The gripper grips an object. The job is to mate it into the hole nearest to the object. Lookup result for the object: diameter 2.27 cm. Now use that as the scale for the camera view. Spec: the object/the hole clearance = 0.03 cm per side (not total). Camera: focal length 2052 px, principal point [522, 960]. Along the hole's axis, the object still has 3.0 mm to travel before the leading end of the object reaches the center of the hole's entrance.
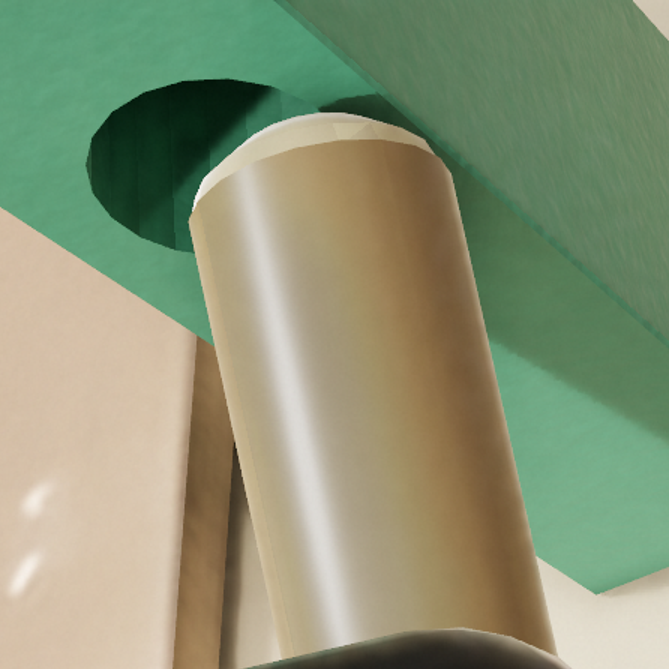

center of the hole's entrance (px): [221, 172]
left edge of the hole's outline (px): [86, 175]
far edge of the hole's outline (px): [228, 256]
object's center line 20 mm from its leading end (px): [356, 368]
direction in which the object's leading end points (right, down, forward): [-0.21, -0.97, 0.06]
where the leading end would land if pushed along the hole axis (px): [305, 117]
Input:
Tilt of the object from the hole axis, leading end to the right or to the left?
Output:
left
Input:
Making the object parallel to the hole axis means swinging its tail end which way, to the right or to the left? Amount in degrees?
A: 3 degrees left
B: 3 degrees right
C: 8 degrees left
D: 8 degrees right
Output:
C
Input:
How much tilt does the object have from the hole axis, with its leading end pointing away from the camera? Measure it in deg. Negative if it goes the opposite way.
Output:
-13
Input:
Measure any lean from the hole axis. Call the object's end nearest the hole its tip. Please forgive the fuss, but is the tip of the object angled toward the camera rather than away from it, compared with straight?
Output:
Yes
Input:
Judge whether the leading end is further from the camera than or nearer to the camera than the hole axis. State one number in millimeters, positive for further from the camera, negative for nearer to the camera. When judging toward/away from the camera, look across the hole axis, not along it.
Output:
-7
